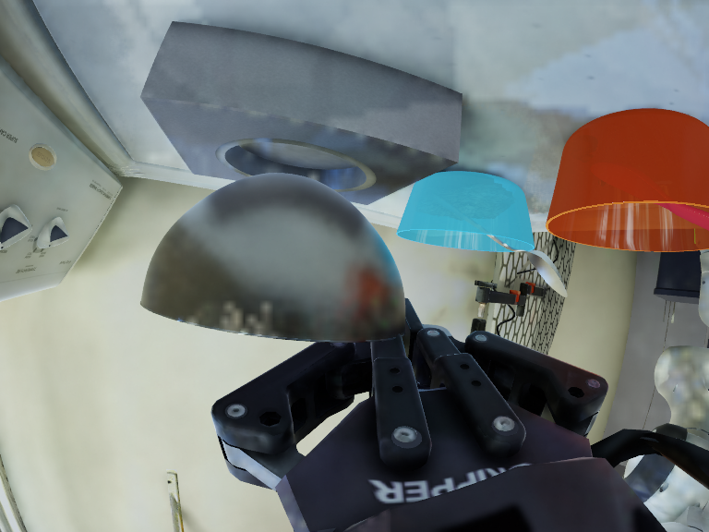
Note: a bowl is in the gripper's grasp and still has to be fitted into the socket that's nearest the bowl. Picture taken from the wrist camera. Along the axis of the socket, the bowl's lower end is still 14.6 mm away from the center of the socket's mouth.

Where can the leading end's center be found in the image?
[291, 184]
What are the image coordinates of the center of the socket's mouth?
[295, 169]
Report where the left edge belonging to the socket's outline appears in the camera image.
[225, 158]
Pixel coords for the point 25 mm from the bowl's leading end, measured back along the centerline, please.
[283, 235]
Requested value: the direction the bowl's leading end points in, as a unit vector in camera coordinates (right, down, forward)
[0.13, -0.99, 0.07]
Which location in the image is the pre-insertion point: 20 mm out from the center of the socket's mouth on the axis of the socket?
[288, 204]
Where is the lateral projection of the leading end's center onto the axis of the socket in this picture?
[290, 194]
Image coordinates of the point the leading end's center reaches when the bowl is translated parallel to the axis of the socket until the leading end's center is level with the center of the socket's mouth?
[296, 156]
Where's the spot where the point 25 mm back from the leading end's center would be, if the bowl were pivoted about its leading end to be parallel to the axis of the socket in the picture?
[282, 235]
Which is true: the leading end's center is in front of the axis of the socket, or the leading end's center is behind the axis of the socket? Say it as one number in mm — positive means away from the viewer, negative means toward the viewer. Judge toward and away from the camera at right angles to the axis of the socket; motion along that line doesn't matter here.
-24
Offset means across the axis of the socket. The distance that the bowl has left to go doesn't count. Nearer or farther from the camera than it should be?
nearer
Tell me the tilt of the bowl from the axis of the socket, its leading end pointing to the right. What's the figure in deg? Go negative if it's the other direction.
-0.7
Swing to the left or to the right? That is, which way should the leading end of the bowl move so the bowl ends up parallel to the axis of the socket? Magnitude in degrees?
0.7° right
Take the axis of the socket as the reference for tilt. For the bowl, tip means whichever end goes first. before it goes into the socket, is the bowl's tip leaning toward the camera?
no
